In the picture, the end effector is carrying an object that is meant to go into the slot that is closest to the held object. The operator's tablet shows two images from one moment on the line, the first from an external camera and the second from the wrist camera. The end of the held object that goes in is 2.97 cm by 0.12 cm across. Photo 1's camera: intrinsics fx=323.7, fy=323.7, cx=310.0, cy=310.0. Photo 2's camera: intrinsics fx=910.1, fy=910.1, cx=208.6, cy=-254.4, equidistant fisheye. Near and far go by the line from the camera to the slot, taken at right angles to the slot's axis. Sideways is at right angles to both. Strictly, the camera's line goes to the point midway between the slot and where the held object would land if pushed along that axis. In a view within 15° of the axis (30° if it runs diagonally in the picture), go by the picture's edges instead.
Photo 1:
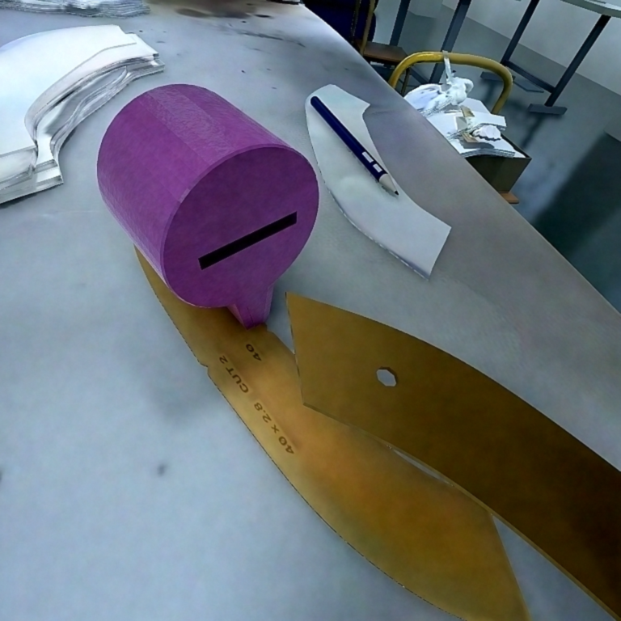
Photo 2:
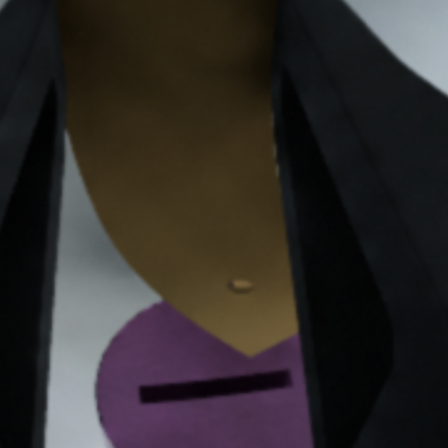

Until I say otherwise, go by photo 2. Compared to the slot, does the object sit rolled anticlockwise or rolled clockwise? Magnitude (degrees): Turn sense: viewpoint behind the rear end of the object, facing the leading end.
clockwise, 11.7°
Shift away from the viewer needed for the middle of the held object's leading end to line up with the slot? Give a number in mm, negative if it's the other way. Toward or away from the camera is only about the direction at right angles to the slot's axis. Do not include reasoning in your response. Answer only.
1
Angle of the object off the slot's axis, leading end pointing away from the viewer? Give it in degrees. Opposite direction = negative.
-0.8
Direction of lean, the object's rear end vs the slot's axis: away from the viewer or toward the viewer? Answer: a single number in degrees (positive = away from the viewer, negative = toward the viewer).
0.8
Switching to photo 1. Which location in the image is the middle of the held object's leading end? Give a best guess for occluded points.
[285, 292]
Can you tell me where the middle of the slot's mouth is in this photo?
[252, 238]
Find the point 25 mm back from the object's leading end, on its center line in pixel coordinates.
[359, 366]
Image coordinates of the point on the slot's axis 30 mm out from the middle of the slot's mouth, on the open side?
[323, 307]
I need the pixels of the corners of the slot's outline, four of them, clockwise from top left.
[198, 258], [297, 211], [296, 222], [201, 270]
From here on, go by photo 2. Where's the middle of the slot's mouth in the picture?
[216, 387]
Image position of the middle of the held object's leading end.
[250, 354]
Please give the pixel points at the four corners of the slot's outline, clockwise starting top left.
[138, 386], [289, 369], [293, 386], [140, 404]
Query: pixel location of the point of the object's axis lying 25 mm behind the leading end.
[256, 299]
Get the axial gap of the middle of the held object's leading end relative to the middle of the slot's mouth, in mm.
22 mm
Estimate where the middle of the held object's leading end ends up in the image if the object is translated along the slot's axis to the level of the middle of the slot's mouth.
[243, 393]
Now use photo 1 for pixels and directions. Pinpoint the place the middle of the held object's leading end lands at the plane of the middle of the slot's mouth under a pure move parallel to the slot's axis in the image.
[234, 241]
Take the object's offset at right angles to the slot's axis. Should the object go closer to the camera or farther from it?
Farther
